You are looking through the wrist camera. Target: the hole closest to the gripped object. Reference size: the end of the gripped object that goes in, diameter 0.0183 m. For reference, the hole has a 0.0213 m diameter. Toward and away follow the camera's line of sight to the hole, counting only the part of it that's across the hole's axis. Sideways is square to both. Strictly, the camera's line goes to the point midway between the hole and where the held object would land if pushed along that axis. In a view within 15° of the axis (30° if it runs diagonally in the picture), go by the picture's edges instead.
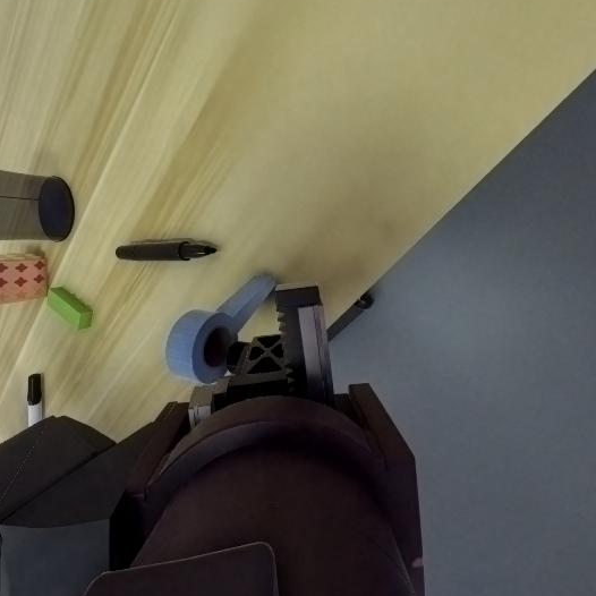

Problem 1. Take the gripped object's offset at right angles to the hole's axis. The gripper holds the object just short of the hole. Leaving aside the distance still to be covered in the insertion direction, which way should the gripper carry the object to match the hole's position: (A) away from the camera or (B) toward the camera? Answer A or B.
B
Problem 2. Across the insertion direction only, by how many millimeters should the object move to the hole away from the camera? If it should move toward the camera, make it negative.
-14 mm
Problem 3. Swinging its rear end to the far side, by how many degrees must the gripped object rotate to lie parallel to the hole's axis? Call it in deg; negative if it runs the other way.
4
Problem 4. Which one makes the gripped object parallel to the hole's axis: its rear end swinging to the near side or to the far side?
far side
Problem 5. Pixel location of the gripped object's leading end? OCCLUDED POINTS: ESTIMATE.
(236, 357)
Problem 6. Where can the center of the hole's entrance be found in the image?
(217, 347)
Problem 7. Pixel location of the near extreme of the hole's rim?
(205, 344)
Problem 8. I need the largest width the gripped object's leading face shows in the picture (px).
34 px
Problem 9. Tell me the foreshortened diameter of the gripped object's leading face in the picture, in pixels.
19 px
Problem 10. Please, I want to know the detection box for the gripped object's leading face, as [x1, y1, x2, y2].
[225, 341, 245, 374]
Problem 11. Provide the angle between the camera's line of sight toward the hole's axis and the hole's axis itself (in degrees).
52°
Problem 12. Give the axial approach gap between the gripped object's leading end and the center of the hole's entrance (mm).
4 mm
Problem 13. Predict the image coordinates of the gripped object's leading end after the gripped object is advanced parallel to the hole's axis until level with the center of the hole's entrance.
(230, 356)
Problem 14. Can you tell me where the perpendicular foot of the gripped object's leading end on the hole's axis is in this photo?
(223, 348)
